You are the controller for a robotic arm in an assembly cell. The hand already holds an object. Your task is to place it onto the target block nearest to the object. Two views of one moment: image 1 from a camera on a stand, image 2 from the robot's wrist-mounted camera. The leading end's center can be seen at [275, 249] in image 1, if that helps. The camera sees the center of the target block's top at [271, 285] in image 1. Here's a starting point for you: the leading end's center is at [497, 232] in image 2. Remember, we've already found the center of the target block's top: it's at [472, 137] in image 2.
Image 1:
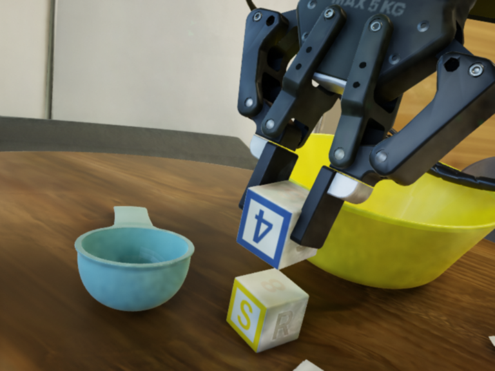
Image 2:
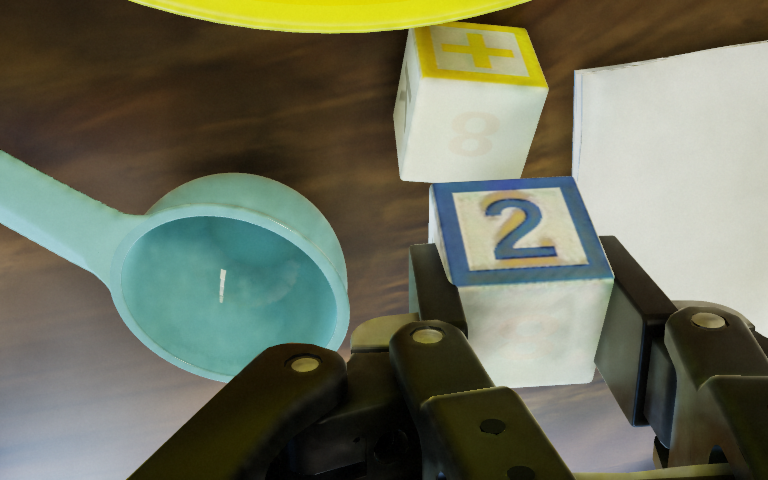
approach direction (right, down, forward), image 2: [-0.06, -0.68, 0.73]
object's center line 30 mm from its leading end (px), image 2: [524, 338]
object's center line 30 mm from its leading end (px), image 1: [288, 195]
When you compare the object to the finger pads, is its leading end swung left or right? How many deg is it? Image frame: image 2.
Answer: 0°
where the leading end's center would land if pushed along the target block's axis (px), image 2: [479, 159]
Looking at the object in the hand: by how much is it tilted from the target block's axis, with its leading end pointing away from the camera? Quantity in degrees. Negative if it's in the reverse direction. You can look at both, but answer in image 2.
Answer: 0
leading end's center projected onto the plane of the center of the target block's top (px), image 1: [266, 291]
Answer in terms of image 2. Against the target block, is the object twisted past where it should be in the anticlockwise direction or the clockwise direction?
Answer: anticlockwise
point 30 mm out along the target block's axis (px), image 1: [283, 236]
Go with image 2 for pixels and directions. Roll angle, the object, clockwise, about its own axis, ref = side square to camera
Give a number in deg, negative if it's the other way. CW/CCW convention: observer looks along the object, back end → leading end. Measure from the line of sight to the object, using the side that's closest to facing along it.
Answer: 14
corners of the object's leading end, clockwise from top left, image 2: [428, 180], [575, 171], [557, 277], [427, 286]
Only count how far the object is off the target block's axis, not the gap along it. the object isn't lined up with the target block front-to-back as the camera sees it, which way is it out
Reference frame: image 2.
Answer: back, away from the camera
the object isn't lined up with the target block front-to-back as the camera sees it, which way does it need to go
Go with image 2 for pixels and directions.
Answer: forward, toward the camera
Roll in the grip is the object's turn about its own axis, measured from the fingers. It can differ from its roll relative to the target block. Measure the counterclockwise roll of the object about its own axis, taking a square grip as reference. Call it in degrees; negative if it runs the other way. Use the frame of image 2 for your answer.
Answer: 1
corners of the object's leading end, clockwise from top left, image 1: [234, 242], [274, 230], [316, 255], [277, 271]
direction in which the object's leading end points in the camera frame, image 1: [-0.18, 0.91, 0.36]
